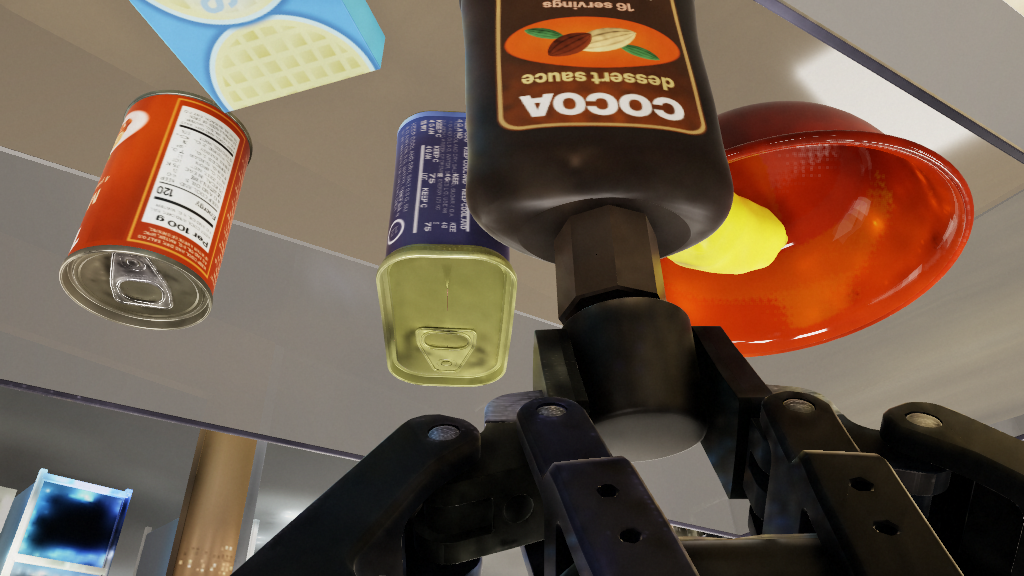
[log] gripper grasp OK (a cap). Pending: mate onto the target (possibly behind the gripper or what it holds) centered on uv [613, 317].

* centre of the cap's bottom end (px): [624, 331]
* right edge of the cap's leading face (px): [691, 323]
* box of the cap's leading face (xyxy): [559, 295, 690, 362]
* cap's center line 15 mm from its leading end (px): [631, 390]
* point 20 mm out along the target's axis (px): [622, 395]
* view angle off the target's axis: 58°
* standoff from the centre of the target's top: 3 mm
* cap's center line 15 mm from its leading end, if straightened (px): [630, 389]
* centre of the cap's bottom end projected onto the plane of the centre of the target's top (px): [622, 321]
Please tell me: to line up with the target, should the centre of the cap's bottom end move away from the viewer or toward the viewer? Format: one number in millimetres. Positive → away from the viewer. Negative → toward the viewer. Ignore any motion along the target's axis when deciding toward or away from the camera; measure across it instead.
-2
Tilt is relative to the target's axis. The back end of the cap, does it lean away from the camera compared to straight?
Yes
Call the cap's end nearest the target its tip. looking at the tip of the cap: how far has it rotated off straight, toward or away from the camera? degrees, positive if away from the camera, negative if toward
-2°
